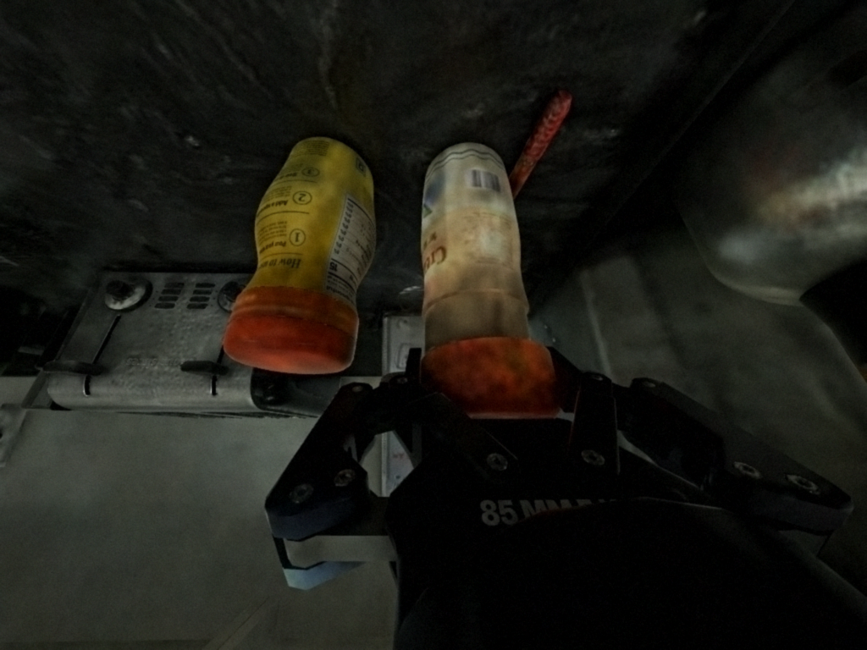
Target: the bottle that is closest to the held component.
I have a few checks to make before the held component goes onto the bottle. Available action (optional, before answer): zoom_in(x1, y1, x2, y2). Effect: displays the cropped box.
zoom_in(360, 230, 580, 450)
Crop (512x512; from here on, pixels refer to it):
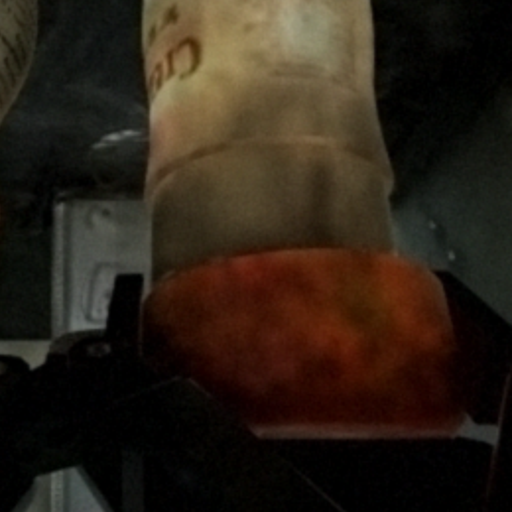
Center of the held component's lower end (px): (285, 311)
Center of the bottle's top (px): (272, 291)
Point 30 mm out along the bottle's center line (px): (279, 400)
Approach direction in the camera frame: [0.00, -0.92, 0.39]
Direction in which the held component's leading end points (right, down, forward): [-0.01, -0.88, 0.48]
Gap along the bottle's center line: 9.6 mm
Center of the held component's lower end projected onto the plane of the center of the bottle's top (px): (282, 275)
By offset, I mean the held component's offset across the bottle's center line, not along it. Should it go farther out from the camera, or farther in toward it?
Farther out from the camera, 14.1 mm.
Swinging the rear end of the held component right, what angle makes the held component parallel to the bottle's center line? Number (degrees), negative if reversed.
-2
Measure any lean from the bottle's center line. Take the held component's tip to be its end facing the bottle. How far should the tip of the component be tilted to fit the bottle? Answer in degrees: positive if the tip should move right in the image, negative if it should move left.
+2°
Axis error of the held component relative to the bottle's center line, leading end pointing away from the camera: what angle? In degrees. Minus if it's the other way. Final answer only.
5
